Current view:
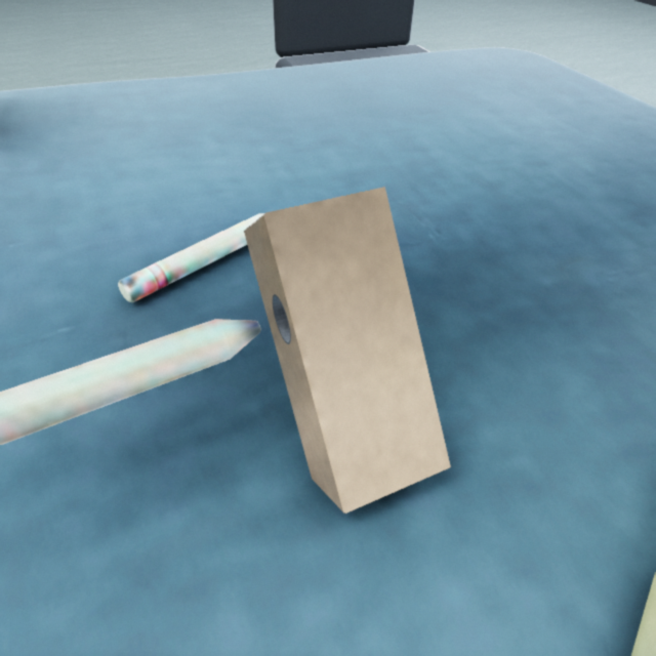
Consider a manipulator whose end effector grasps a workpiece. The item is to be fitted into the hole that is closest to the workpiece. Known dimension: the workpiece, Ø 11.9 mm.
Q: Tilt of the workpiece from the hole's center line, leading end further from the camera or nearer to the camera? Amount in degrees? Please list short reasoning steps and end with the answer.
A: If it were straight, the workpiece would be seen about 79° from end-on
It's seen about 75° from end-on
Its tail end leans 79 - 75 = 4° nearer to the camera, so its leading end points further from the camera
Answer: 4° further
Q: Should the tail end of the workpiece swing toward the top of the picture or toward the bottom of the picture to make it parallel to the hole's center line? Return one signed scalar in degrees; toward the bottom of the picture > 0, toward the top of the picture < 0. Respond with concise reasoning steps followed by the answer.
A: Leading end at [258, 326]
50 mm back along its center line: [76, 391]
If it were straight, that would be at [74, 379]
The difference has a component of 11.3 px toward the bottom of the picture
At about 3.92 px/mm, that's 11.3 / 3.92 = 2.9 mm
Its tail end leans asin(2.9 / 50) = 3° that way, so its leading end points toward the top of the picture
Answer: -3
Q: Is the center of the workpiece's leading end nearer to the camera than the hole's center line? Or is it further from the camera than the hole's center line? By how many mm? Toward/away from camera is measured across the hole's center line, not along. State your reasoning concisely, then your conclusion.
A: Leading end at [258, 326], hole at [281, 319]
Gap along the axis ≈ 6.4 mm
Pushed straight in, it lands at [279, 320]
Its miss has a component of 2.0 px further from the camera
Scale that way ≈ 0.79 px/mm
Offset = 2.0 / 0.79 = 2.5 mm
Answer: 2.5 mm further
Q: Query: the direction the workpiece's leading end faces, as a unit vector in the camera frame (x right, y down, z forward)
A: [0.86, -0.33, 0.38]
